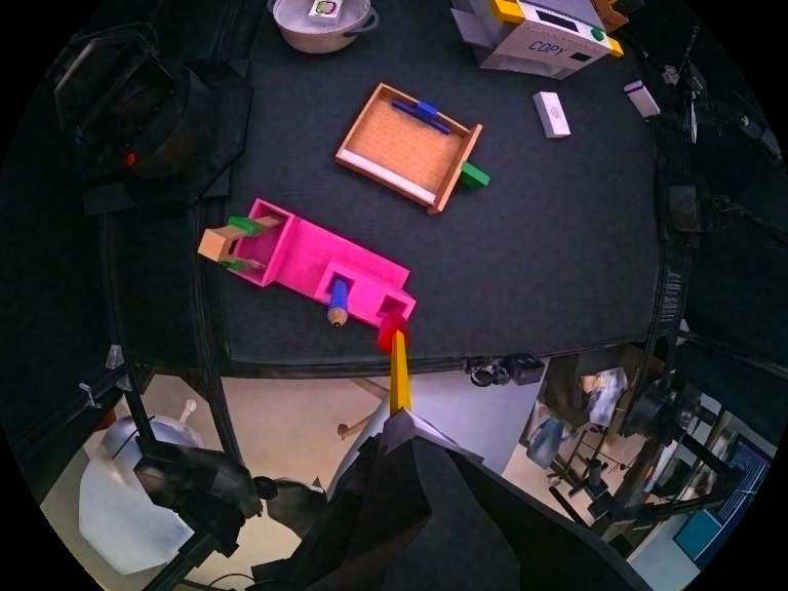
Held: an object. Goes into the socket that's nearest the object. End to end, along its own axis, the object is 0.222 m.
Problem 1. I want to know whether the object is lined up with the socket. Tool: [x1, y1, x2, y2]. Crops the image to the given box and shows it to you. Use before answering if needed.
[330, 270, 440, 380]
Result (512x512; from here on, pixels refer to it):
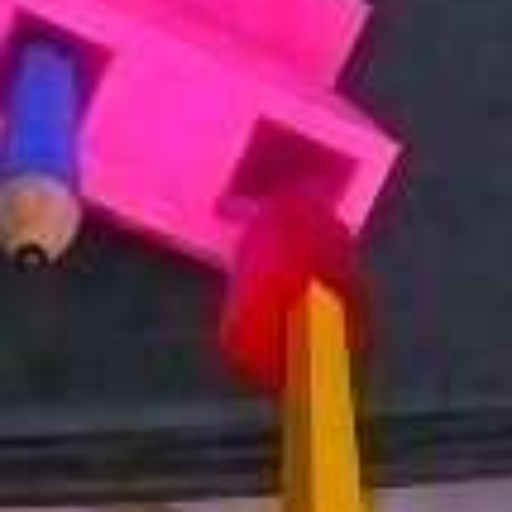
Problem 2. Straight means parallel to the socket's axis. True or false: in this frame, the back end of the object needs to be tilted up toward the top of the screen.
False
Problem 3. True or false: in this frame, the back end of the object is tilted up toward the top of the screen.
True
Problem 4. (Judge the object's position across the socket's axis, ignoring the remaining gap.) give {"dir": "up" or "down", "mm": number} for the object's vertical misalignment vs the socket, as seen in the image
{"dir": "down", "mm": 5}
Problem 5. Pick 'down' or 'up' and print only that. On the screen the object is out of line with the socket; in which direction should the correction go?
up
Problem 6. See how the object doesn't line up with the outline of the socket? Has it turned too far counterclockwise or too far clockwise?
clockwise
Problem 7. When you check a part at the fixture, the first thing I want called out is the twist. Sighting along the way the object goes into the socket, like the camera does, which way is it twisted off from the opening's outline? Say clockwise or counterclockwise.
clockwise
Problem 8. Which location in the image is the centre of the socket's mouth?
[284, 190]
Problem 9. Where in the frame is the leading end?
[294, 235]
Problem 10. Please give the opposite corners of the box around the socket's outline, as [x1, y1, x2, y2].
[207, 114, 360, 263]
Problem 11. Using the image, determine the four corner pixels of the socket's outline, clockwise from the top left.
[258, 114], [360, 162], [308, 263], [207, 218]
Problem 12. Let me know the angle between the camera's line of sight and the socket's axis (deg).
17
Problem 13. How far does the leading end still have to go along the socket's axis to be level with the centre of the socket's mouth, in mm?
Hard to tell from this far: about 0 to 20 mm. A closer look would help.
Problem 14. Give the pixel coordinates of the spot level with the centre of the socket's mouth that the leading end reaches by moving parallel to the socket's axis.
[282, 216]
